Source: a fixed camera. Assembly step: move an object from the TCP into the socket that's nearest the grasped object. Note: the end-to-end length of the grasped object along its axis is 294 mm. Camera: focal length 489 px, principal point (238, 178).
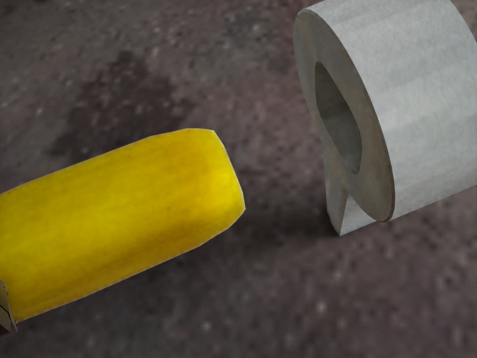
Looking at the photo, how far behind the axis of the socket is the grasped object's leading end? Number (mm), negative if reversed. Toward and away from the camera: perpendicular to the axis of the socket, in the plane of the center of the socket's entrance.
-4.3

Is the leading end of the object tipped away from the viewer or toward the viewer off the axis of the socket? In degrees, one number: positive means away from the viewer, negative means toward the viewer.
0

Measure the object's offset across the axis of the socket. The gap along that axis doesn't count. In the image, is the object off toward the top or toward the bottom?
Bottom
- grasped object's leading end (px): (233, 168)
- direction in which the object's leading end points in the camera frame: [0.93, -0.38, 0.02]
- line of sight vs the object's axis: 89°

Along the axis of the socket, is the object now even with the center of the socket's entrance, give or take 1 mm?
no
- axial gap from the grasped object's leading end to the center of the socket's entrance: 34.9 mm
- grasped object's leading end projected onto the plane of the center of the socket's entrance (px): (342, 124)
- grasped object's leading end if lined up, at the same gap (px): (230, 163)
